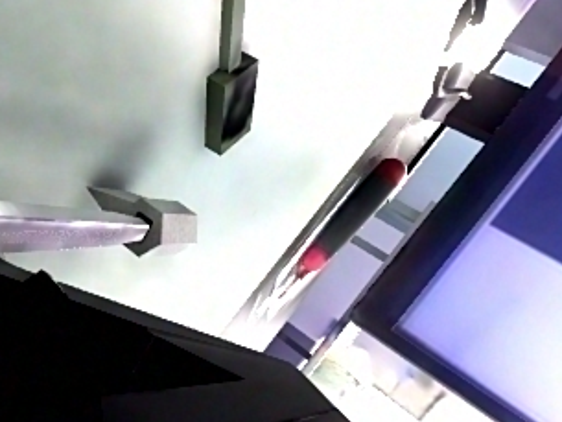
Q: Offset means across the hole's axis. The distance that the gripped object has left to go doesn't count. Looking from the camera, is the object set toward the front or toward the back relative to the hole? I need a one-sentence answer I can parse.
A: It is set toward the front.
